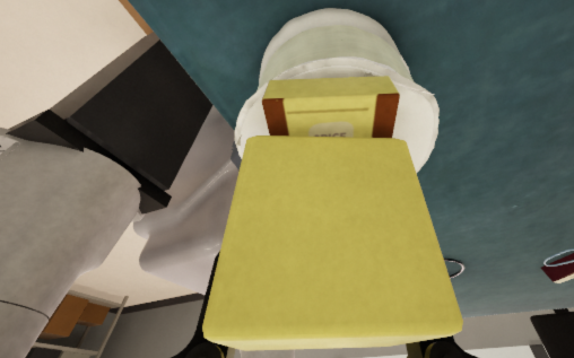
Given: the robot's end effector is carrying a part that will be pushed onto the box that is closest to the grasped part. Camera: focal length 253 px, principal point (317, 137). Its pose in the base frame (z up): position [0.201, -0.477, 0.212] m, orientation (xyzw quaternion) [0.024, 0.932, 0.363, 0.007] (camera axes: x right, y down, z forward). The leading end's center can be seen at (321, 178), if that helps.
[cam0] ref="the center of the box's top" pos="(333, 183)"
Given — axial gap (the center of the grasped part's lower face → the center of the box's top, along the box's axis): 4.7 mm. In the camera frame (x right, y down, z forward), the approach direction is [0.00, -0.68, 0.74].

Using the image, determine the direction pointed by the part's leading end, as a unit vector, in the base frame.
[0.01, -0.10, -0.99]
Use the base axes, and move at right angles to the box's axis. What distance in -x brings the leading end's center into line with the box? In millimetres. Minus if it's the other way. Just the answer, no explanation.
7
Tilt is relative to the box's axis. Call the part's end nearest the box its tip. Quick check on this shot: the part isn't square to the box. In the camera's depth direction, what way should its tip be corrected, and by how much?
Away from the camera, 6°
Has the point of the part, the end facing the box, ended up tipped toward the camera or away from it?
Toward the camera
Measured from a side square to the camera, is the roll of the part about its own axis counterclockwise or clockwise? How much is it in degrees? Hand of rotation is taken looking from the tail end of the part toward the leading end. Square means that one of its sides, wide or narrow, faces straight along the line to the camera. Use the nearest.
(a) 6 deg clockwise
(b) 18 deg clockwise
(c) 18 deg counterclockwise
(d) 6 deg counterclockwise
a
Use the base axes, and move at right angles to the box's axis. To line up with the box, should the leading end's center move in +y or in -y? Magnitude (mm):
11 mm +y
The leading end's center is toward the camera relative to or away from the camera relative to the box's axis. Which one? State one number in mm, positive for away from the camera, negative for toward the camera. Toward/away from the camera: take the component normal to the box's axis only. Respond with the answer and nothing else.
-11
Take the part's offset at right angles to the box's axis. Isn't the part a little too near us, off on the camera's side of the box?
Yes
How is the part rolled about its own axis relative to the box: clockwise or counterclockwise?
Clockwise
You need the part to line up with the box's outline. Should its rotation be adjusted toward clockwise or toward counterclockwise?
It should be adjusted toward counterclockwise.
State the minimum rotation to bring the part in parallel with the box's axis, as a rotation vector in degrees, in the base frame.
[6, 1, 0]
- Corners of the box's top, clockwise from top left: (259, 100), (405, 93), (375, 231), (292, 233)
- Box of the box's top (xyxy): [259, 93, 405, 233]
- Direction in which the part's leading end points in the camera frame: [-0.02, -0.75, 0.66]
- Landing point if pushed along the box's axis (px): (321, 172)
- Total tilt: 6 deg
